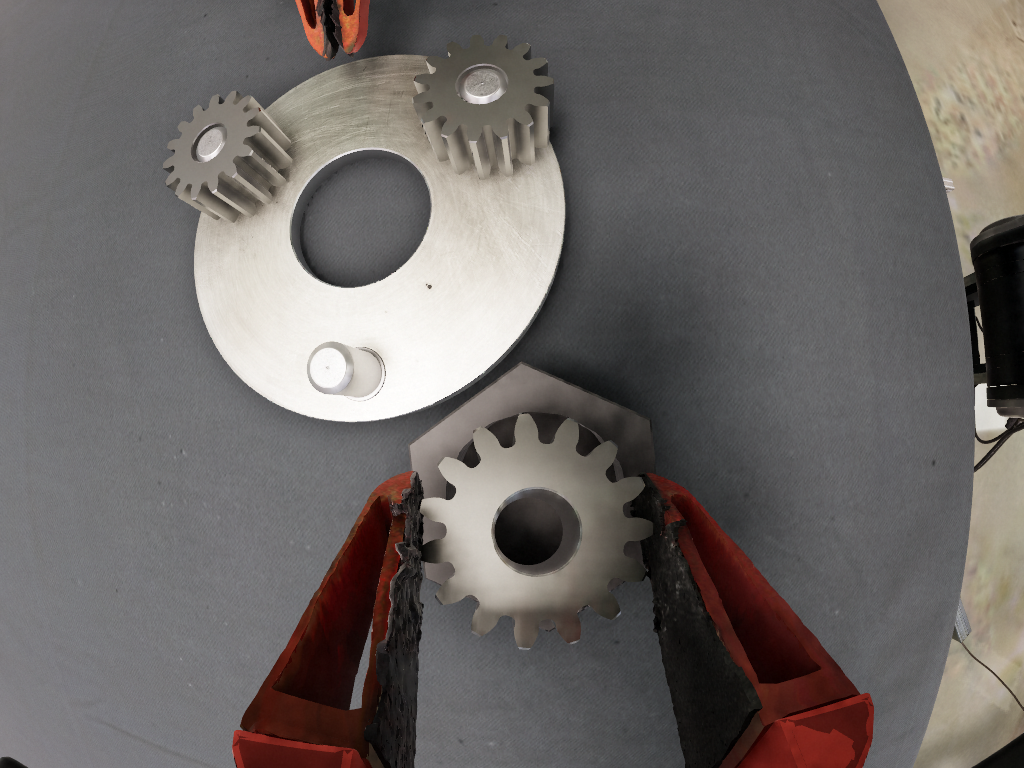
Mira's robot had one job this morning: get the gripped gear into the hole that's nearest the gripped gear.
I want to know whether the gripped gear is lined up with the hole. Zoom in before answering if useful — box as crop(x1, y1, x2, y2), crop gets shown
crop(330, 280, 670, 620)
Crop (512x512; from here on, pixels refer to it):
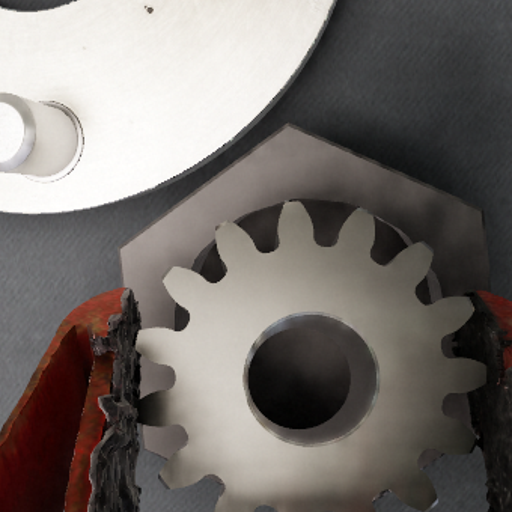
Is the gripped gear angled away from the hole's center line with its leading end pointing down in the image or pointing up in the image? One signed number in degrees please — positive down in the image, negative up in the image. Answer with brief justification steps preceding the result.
Leading end at [299, 378]
20 mm back along its center line: [308, 379]
If it were straight, that would be at [295, 416]
The difference has a component of 36.4 px up in the image
At about 7.8 px/mm, that's 36.4 / 7.8 = 4.7 mm
Its rear end leans asin(4.7 / 20) = 14° that way, so its leading end points down in the image
Answer: 14
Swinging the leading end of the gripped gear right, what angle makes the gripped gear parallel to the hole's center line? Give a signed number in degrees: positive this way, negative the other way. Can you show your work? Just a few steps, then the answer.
Leading end at [299, 378]
20 mm back along its center line: [308, 379]
If it were straight, that would be at [295, 416]
The difference has a component of 12.8 px right
At about 8.21 px/mm, that's 12.8 / 8.21 = 1.6 mm
Its rear end leans asin(1.6 / 20) = 5° that way, so its leading end points left
Answer: 5
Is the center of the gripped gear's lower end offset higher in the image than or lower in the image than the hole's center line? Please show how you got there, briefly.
Leading end at [299, 378], hole at [310, 336]
Gap along the axis ≈ 10.0 mm
Pushed straight in, it lands at [300, 364]
Its miss has a component of 27.4 px down in the image
Scale that way ≈ 6.06 px/mm
Offset = 27.4 / 6.06 = 4.5 mm
Answer: Lower
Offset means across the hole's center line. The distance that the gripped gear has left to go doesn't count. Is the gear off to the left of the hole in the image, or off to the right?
It's off to the left.
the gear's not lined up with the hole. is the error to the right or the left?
to the left
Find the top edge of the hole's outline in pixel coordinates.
[310, 197]
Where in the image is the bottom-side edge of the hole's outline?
[309, 466]
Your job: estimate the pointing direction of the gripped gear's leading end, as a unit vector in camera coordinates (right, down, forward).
[-0.03, 0.28, 0.96]
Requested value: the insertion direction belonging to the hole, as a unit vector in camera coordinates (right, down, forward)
[0.05, 0.05, 1.00]
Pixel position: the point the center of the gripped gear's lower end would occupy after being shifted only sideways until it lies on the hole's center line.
[310, 349]
